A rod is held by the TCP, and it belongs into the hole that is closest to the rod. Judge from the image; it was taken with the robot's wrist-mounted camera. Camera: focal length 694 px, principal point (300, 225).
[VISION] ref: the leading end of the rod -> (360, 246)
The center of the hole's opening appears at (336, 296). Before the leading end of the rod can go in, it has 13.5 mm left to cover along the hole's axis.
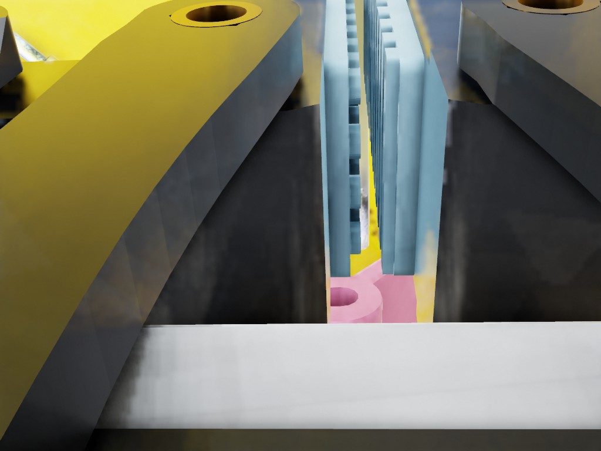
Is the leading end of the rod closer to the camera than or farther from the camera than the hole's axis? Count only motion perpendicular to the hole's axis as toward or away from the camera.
Closer

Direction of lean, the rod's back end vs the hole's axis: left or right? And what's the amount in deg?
0°

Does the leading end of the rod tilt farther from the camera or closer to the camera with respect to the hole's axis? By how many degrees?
Farther, 7°

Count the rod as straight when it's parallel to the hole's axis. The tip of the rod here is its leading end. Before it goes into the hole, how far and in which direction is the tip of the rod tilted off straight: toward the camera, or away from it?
7° away from the camera

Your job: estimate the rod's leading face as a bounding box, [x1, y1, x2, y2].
[351, 241, 368, 251]

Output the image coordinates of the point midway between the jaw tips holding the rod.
(356, 5)

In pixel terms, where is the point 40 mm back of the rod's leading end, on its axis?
(362, 45)

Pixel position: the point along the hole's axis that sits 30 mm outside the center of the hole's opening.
(335, 161)

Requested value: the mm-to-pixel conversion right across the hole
4.8

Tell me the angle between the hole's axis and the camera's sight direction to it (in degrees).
59°

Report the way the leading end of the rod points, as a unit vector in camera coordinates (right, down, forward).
[0.04, 0.84, 0.54]

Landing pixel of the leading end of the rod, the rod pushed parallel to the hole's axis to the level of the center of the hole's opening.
(359, 305)
